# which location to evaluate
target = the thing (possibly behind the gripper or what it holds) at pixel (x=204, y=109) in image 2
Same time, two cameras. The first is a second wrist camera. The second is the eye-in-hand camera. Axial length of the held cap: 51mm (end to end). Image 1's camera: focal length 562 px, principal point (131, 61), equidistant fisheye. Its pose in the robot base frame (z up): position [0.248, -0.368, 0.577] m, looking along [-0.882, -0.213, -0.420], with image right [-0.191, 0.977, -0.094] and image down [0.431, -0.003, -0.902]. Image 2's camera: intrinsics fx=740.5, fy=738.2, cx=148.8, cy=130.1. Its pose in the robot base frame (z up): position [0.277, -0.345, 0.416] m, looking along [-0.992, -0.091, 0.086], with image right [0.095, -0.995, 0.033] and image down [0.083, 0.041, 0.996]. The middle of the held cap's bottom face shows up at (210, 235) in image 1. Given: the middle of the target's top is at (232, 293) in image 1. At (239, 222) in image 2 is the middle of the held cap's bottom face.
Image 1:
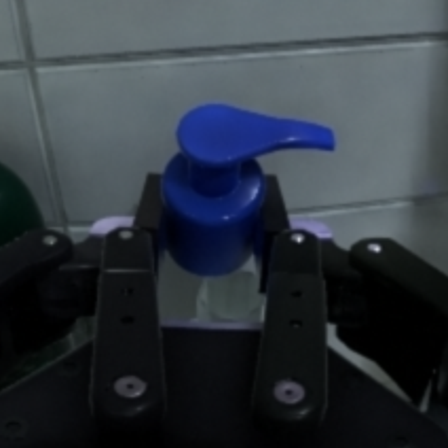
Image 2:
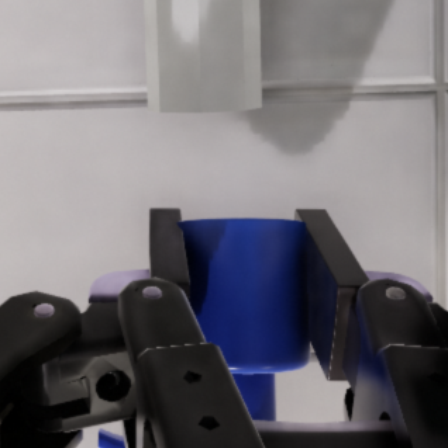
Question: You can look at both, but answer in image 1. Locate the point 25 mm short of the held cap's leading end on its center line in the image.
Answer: (212, 191)
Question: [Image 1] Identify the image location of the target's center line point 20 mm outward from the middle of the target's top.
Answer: (233, 253)
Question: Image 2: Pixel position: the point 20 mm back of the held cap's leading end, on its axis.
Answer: (241, 313)
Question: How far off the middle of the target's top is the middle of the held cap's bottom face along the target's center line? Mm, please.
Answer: 26.4 mm
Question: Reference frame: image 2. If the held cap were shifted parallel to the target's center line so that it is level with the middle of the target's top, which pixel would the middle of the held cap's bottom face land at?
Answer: (236, 107)
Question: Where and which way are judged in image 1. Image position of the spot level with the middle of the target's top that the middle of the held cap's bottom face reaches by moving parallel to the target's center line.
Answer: (211, 289)
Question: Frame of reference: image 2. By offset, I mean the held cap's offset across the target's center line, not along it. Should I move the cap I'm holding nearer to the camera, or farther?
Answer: I should move it nearer.
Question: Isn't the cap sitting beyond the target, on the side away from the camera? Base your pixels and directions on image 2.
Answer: Yes
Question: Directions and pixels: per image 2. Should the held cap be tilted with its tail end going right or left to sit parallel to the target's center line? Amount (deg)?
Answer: 0°
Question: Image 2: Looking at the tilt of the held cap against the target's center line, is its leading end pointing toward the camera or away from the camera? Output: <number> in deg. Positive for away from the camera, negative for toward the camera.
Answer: 16
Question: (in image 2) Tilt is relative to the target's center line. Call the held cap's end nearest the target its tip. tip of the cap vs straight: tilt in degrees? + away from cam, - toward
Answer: +16°
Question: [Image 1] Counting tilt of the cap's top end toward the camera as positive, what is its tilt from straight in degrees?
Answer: 16°
